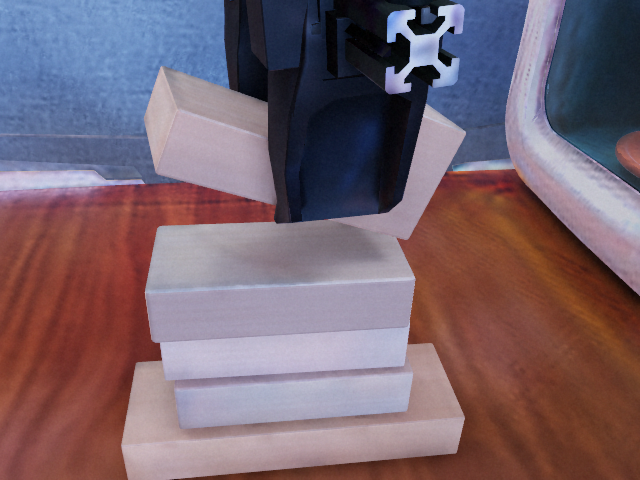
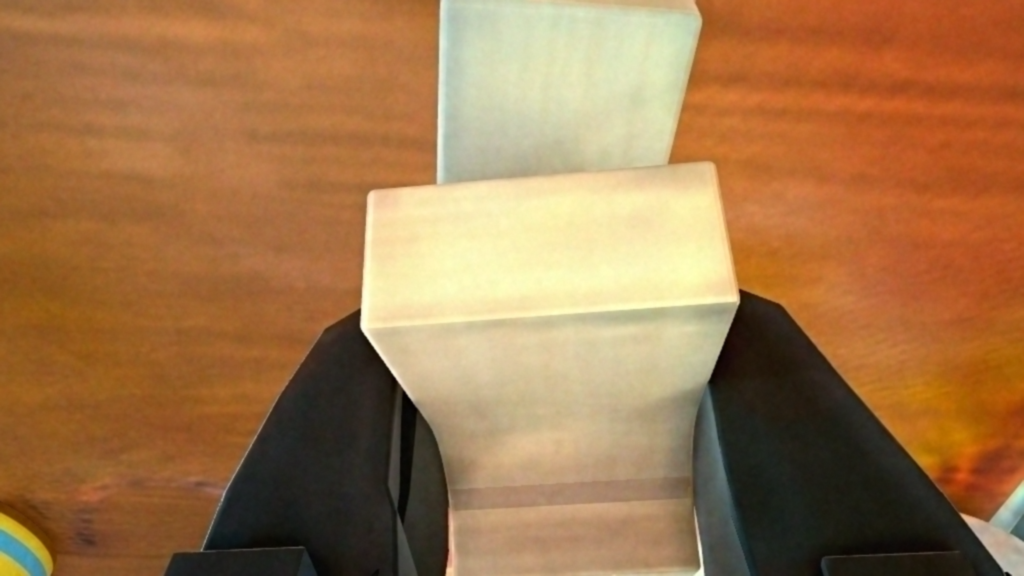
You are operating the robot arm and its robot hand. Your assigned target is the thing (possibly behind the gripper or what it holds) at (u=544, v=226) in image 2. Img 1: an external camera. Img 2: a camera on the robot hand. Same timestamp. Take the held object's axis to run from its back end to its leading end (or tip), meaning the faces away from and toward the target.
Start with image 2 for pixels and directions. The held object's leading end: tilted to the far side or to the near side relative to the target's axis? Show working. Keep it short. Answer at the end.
If it were straight, the held object would be seen about 43° from end-on
It's seen about 66° from end-on
Its back end leans 66 - 43 = 23° to the far side, so its leading end points to the near side
So: near side
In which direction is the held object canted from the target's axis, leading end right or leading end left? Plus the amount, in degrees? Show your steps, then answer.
Leading end at (555, 314)
20 mm back along its center line: (566, 484)
If it were straight, that would be at (562, 452)
The difference has a component of 2.8 px right
At about 9.68 px/mm, that's 2.8 / 9.68 = 0.3 mm
Its back end leans asin(0.3 / 20) = 1° that way, so its leading end points left
So: 1° left
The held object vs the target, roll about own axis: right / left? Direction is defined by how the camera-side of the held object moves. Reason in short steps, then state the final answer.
Across its leading end, its midline runs from (432, 323) to (681, 305)
Matched to the target, that would run from (430, 314) to (677, 315)
So it's rolled about 11° left
So: left
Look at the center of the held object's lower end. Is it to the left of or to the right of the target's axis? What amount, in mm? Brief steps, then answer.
Leading end at (555, 314), target at (544, 226)
Gap along the axis ≈ 18.0 mm
Pushed straight on, it lands at (550, 225)
Its miss has a component of 6.1 px right
Scale that way ≈ 7.33 px/mm
Offset = 6.1 / 7.33 = 0.8 mm
So: 0.8 mm right
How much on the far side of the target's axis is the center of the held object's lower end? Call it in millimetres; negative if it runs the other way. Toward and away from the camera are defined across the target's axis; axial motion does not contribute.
-0.2
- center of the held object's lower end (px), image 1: (277, 181)
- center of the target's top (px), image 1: (279, 249)
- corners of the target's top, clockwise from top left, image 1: (155, 223), (388, 214), (418, 279), (142, 293)
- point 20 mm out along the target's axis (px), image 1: (279, 175)
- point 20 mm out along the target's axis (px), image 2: (549, 328)
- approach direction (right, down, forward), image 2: [0.01, -0.66, 0.76]
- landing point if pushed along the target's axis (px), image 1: (277, 247)
